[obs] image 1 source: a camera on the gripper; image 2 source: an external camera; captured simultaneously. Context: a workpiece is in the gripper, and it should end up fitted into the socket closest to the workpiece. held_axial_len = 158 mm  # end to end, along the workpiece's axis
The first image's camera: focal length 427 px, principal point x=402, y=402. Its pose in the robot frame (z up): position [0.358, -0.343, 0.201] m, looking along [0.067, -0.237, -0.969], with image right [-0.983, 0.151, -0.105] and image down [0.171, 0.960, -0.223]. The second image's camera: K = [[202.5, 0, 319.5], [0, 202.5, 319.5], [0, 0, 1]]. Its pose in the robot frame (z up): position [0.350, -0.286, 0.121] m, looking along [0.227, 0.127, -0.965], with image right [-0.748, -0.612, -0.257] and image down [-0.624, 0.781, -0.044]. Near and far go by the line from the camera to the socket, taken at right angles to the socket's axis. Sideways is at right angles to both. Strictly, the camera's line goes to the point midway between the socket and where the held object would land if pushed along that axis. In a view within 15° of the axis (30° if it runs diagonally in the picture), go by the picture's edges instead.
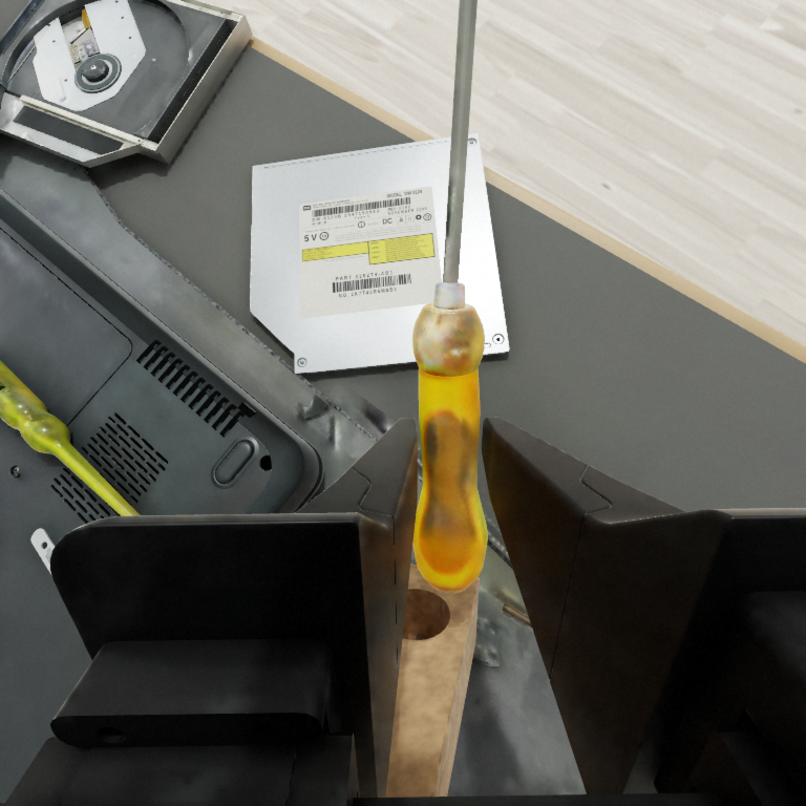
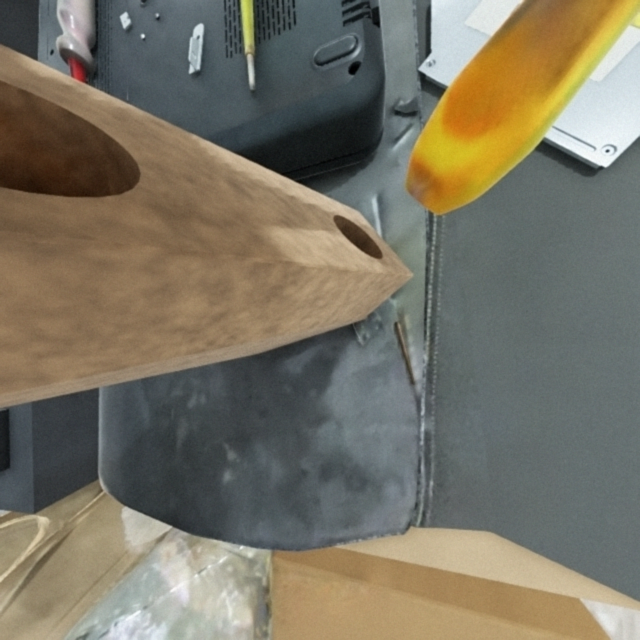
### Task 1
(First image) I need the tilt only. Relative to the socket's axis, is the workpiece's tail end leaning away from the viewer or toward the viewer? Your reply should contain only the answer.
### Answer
toward

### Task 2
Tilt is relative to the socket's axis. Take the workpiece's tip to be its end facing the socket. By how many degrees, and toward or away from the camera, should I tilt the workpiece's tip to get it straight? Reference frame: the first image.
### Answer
6 degrees, toward the camera.

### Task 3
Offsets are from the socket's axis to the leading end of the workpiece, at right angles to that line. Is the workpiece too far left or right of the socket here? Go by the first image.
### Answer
right

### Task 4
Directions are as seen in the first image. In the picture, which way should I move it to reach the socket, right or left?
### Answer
left

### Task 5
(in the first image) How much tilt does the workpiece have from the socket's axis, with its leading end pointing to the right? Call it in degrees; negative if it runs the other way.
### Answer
1

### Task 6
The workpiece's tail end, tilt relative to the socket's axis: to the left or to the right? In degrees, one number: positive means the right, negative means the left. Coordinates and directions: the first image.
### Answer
-1

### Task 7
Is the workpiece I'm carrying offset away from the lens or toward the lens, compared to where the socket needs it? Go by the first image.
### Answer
It's offset toward the lens.

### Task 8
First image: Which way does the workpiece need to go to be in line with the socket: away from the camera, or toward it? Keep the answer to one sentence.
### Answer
It needs to go away from the camera.

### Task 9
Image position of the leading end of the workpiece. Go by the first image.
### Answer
x=449, y=579

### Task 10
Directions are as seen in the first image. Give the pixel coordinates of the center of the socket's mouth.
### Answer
x=415, y=612

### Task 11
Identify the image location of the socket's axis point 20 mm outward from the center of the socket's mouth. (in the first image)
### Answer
x=415, y=560

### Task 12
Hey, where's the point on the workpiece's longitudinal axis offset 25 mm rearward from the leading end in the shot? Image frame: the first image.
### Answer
x=450, y=509

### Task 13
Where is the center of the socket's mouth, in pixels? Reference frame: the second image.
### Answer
x=359, y=236

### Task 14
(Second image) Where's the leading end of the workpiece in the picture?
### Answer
x=421, y=201

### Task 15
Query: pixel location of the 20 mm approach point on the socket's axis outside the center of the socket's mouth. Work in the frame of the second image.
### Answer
x=402, y=181

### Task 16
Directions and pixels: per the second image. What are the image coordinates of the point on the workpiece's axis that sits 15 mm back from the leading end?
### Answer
x=477, y=134

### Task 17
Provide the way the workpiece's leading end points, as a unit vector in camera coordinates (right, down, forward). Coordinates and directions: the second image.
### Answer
[-0.46, 0.55, 0.69]

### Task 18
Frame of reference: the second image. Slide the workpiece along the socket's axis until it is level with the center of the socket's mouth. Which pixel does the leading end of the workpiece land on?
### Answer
x=370, y=258

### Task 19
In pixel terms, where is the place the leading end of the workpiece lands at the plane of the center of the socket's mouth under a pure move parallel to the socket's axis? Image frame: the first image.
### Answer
x=447, y=632
